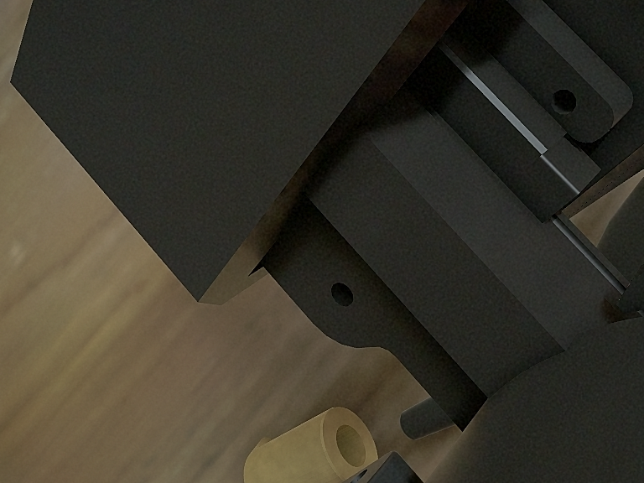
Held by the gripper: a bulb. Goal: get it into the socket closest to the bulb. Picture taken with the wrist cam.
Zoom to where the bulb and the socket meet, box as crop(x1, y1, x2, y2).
crop(300, 343, 440, 483)
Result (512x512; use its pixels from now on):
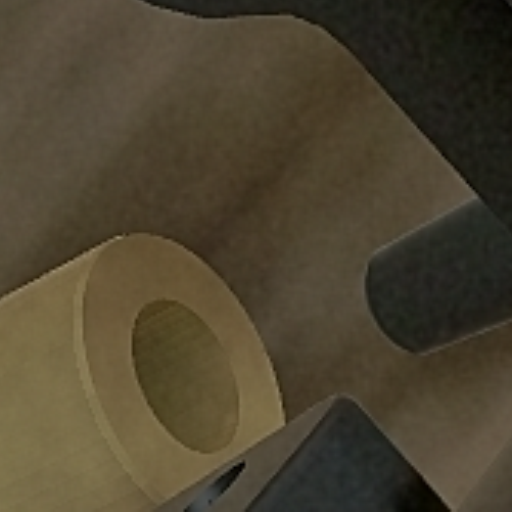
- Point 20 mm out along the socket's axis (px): (447, 245)
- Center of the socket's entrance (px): (186, 375)
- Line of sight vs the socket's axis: 55°
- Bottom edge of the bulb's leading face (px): (413, 360)
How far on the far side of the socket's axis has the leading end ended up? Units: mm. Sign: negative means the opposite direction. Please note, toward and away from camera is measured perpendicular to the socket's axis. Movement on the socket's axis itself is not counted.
5.2
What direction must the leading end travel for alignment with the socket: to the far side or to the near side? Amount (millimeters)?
Near side, 5.2 mm
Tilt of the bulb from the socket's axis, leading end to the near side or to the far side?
Near side
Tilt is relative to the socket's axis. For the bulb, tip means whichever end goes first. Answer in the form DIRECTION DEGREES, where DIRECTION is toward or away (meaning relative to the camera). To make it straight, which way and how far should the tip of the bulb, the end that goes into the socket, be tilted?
away 4
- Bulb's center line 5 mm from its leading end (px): (457, 275)
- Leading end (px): (388, 308)
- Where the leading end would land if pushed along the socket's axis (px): (242, 379)
